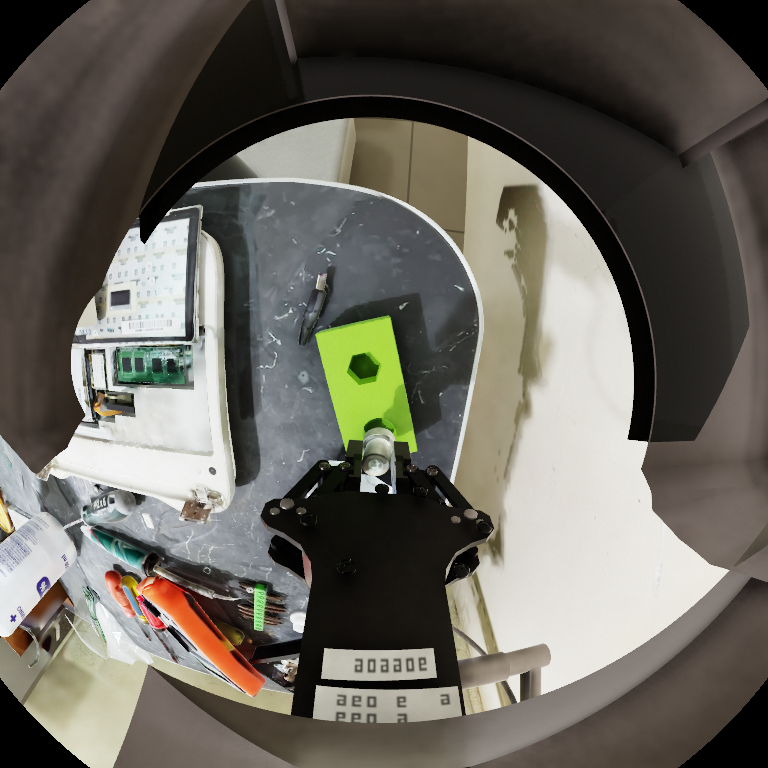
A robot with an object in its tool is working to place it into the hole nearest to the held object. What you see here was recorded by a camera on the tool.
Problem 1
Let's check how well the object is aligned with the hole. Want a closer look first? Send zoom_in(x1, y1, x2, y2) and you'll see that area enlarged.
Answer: zoom_in(330, 400, 440, 510)
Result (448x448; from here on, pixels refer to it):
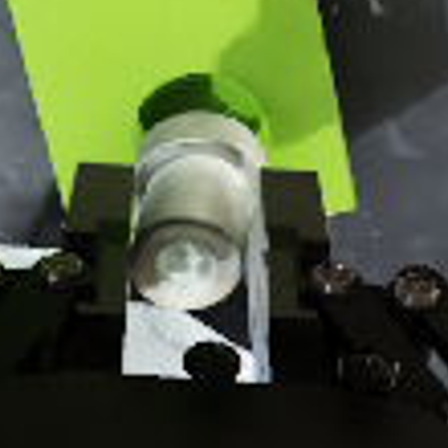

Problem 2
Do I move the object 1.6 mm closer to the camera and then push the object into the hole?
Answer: Not yet. That move goes the wrong way. Tilt the object's back end 10° closer to the camera, pivoting on its leading end. Move the object 1.6 mm farther from the camera. Then guide it straight in.

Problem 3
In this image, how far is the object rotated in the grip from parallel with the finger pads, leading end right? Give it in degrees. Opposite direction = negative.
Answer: 0

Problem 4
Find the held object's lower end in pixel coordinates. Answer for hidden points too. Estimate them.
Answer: (200, 167)

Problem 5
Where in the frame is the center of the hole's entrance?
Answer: (201, 139)

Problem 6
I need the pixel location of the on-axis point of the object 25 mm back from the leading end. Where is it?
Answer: (200, 269)

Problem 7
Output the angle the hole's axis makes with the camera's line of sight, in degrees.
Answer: 23°

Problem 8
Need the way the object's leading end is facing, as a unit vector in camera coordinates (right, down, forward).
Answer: [-0.01, -0.41, 0.91]

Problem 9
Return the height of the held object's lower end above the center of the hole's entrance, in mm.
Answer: 14.6 mm

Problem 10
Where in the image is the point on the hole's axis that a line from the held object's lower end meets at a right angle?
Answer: (202, 176)
